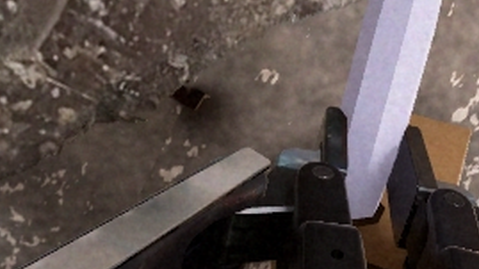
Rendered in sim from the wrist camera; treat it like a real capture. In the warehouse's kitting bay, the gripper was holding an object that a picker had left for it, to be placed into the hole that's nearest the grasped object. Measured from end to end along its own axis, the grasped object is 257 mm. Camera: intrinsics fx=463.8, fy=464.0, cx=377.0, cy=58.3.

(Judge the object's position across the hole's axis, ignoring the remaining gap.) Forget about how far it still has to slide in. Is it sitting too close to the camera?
Yes
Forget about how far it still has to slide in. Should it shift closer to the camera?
No
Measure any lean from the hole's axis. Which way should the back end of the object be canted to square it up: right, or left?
It should be canted left.
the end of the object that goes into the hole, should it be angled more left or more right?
right
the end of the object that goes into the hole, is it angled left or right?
left
